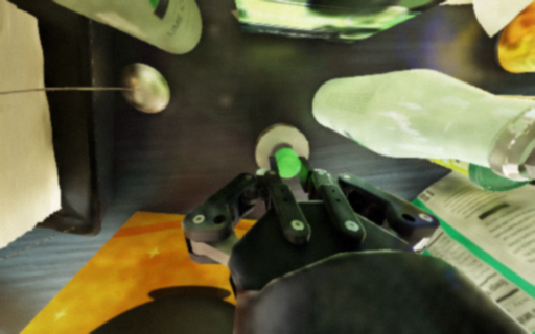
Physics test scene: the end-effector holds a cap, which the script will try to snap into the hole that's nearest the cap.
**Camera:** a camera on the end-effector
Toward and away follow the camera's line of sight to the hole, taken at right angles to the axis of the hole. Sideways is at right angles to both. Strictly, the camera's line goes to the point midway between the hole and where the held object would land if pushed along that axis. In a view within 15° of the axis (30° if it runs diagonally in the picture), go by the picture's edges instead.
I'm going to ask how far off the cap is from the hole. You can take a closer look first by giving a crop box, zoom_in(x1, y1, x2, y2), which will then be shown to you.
zoom_in(210, 100, 320, 210)
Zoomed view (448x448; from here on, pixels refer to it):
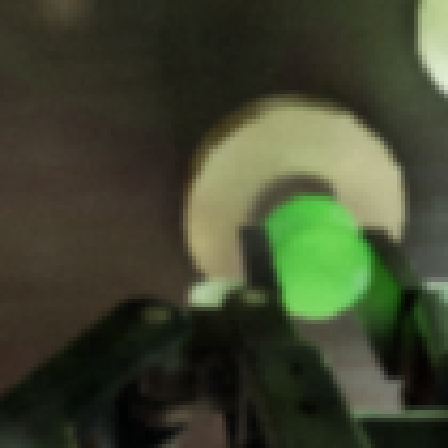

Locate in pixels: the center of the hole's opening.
(296, 219)

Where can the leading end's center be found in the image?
(307, 240)

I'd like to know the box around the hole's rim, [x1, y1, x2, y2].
[247, 172, 344, 264]

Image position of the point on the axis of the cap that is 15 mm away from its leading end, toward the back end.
(318, 267)

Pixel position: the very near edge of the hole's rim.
(275, 177)

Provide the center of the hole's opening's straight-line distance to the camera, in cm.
18.3 cm

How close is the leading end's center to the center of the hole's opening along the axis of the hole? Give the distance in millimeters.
Can't tell exactly at this size: roughly 3 to 22 mm. A closer look would settle it.

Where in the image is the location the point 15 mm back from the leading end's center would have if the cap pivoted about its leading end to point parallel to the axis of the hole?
(319, 265)

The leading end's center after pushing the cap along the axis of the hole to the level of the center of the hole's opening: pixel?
(299, 224)

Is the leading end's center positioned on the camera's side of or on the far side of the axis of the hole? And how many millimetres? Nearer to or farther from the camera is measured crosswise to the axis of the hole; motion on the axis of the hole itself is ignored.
Far side, 1.6 mm

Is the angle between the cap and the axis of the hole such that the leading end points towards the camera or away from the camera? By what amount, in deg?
Towards, 2°
